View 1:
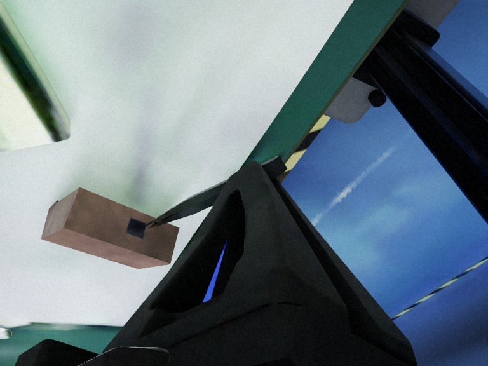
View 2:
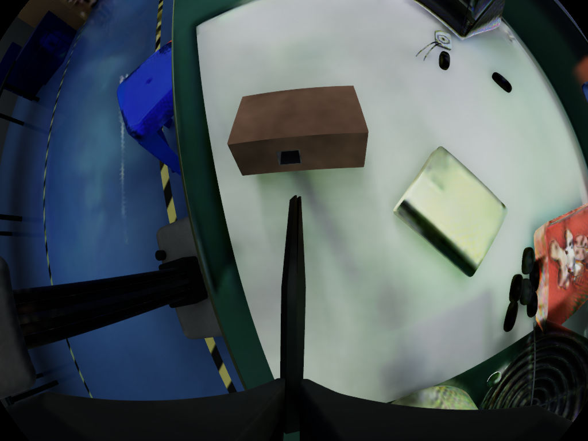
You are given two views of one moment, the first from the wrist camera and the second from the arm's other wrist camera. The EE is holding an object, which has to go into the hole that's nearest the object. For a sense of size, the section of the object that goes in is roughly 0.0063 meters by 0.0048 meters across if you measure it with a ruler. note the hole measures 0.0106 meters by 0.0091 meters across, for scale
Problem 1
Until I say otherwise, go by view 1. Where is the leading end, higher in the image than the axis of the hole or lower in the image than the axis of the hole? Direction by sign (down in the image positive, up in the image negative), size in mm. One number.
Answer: 0
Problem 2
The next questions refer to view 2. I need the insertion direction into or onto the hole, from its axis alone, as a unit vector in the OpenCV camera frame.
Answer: [0.02, -0.87, 0.49]
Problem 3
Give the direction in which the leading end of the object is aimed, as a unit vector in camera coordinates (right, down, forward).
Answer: [0.02, -0.91, 0.41]
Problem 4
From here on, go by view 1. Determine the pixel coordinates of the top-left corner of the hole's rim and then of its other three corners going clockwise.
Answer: (131, 218), (146, 224), (142, 238), (126, 232)
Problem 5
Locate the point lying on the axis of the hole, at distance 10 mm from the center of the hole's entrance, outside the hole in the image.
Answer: (144, 225)
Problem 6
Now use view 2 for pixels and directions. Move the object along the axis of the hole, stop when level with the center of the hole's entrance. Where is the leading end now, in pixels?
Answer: (296, 152)
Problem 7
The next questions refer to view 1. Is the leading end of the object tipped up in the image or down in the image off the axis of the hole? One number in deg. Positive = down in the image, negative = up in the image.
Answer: 4
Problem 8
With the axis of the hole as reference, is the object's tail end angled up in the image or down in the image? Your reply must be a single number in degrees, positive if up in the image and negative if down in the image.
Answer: 4
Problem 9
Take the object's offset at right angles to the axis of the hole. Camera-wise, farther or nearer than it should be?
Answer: Nearer
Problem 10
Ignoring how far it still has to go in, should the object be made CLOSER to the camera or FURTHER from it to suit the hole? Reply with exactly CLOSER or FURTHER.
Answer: FURTHER
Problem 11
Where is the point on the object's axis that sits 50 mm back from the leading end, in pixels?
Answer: (209, 197)
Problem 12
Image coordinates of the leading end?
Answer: (151, 224)
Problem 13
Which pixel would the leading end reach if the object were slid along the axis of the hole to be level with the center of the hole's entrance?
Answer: (129, 231)
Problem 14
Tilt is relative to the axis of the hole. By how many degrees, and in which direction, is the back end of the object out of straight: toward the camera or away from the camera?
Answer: 4°, away from the camera
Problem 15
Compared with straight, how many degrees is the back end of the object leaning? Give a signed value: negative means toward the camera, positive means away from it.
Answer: +4°
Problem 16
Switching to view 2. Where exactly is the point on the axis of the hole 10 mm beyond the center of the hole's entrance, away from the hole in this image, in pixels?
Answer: (288, 172)
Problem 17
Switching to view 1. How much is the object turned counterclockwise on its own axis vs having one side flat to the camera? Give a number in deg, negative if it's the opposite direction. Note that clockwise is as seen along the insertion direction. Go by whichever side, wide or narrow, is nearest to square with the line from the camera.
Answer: 10
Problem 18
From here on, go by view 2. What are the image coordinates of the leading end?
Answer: (295, 198)
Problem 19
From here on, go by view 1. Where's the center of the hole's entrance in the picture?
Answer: (136, 228)
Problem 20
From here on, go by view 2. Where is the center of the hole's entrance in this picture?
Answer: (289, 157)
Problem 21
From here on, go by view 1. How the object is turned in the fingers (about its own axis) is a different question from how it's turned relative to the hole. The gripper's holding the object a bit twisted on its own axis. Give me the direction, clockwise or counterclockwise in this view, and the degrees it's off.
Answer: Clockwise, 30°
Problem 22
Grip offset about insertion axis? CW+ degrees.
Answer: +30°
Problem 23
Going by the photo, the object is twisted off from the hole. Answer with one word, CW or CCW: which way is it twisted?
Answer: CW
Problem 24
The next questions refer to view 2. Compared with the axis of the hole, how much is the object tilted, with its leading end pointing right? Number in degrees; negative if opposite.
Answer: 0
